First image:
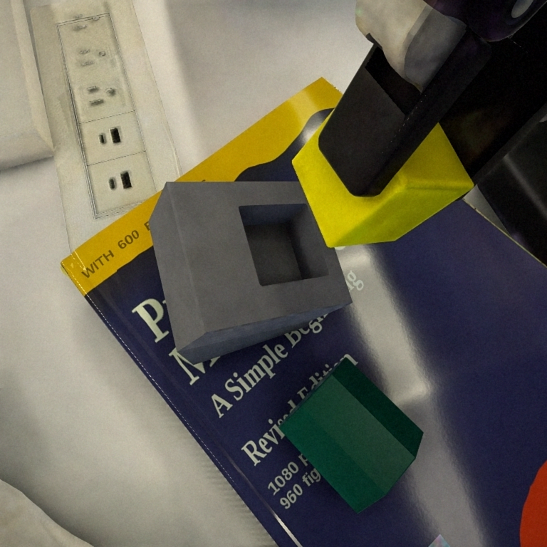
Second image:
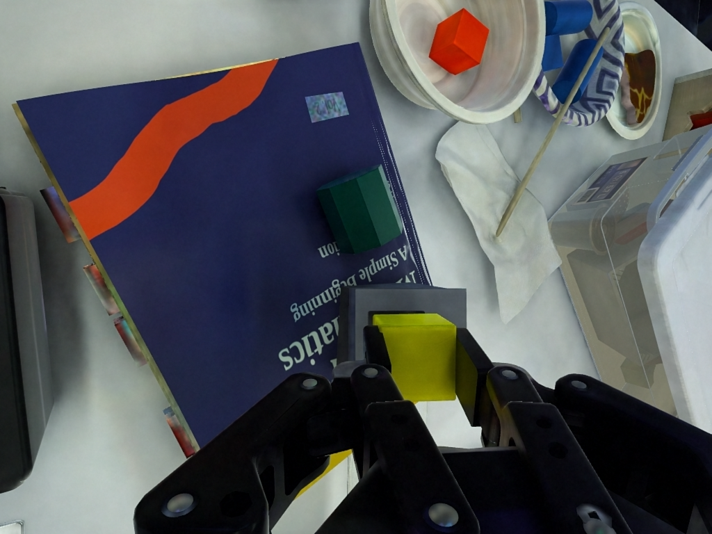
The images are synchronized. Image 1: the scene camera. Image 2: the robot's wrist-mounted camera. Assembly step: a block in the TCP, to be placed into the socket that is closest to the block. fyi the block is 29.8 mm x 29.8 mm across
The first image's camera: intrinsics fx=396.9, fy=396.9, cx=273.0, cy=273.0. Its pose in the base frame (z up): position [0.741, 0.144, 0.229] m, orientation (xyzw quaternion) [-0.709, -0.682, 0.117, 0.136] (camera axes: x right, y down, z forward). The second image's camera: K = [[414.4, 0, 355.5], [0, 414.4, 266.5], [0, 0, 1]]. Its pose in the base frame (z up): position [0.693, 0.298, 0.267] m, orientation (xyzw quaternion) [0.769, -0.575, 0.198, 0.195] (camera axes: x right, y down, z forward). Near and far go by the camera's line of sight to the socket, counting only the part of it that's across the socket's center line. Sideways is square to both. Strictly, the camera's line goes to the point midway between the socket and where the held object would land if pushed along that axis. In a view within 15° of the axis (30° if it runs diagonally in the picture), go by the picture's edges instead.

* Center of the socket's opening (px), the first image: [285, 241]
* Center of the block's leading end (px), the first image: [344, 202]
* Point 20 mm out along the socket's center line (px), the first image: [314, 217]
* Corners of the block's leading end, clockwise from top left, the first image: [289, 161], [358, 165], [394, 241], [326, 249]
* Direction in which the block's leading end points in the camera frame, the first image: [-0.48, 0.42, 0.77]
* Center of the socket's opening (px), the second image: [396, 339]
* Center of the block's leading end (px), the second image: [405, 346]
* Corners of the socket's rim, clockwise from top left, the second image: [368, 310], [424, 310], [425, 368], [368, 369]
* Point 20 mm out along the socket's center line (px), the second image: [405, 344]
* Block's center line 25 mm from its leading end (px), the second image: [416, 360]
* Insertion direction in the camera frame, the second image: [-0.12, 0.05, 0.99]
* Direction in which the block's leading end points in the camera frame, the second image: [-0.05, -0.04, 1.00]
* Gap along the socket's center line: 32 mm
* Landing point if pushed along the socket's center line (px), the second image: [391, 337]
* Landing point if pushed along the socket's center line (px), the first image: [292, 243]
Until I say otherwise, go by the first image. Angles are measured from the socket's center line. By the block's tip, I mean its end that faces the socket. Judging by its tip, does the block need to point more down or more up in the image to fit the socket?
up
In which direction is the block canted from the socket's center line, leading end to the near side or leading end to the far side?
Near side
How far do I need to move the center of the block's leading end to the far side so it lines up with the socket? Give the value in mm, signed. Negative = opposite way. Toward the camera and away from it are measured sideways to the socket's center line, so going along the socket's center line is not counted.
-2
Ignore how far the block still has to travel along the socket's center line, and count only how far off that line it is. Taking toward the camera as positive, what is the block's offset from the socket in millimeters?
-2 mm
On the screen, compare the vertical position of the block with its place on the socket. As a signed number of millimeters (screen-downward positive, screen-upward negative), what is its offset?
+2 mm
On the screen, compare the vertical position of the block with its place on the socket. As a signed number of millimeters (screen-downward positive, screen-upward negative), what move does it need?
-2 mm
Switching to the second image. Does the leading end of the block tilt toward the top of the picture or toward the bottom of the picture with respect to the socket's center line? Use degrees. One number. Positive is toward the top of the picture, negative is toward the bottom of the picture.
5
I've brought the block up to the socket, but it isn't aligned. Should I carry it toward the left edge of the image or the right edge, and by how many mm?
The right edge, 3 mm
